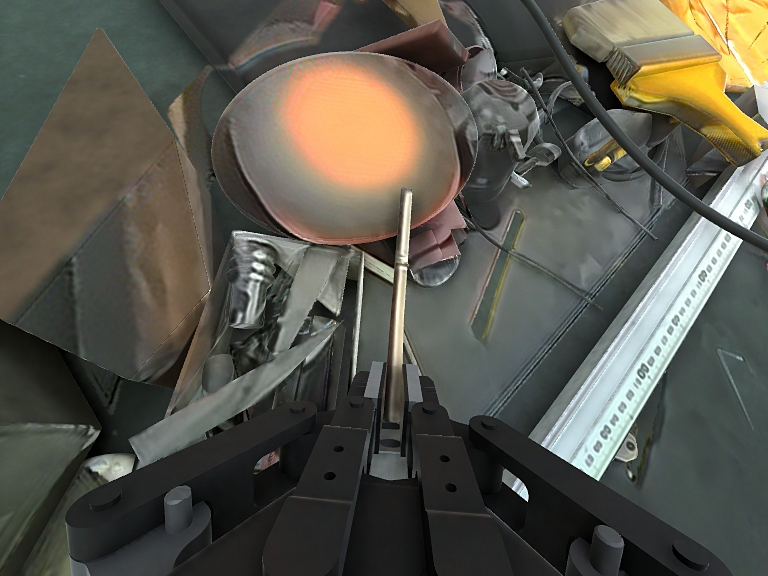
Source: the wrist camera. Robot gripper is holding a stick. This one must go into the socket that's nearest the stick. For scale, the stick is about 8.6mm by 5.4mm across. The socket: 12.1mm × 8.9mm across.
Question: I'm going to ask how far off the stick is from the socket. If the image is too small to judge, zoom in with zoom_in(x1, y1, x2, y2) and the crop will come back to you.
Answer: zoom_in(340, 340, 460, 460)
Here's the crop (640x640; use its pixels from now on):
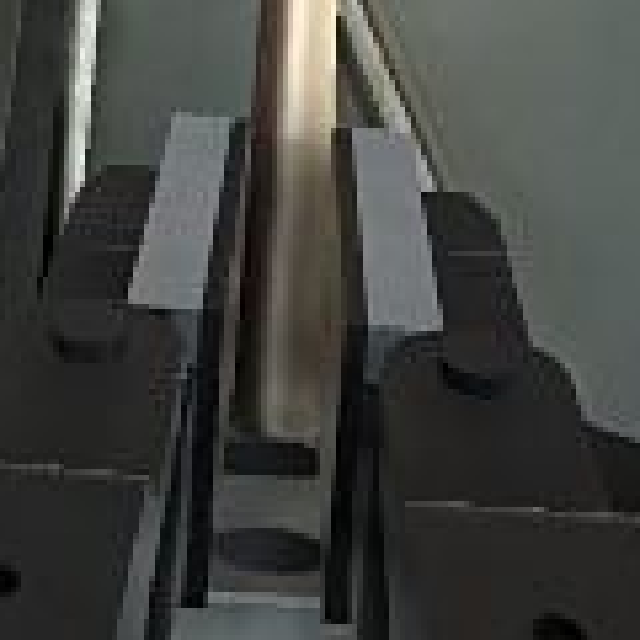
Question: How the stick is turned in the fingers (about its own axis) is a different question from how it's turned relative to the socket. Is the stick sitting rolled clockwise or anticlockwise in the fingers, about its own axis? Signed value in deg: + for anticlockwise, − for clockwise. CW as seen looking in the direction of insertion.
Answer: +7
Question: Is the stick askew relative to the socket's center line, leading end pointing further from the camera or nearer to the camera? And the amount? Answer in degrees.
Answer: 4 degrees nearer
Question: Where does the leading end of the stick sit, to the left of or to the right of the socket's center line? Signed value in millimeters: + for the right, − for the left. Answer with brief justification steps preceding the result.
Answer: Leading end at [275, 434], socket at [254, 458]
Gap along the axis ≈ 2.7 mm
Pushed straight in, it lands at [273, 466]
Its miss has a component of 19.2 px to the right
Scale that way ≈ 11.56 px/mm
Offset = 19.2 / 11.56 = 1.7 mm
So: +1.7
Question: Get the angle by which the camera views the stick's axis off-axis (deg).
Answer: 78
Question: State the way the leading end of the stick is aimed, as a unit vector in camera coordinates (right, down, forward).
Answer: [-0.07, 0.98, -0.17]
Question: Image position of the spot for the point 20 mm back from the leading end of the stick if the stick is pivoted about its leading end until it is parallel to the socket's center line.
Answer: [290, 198]
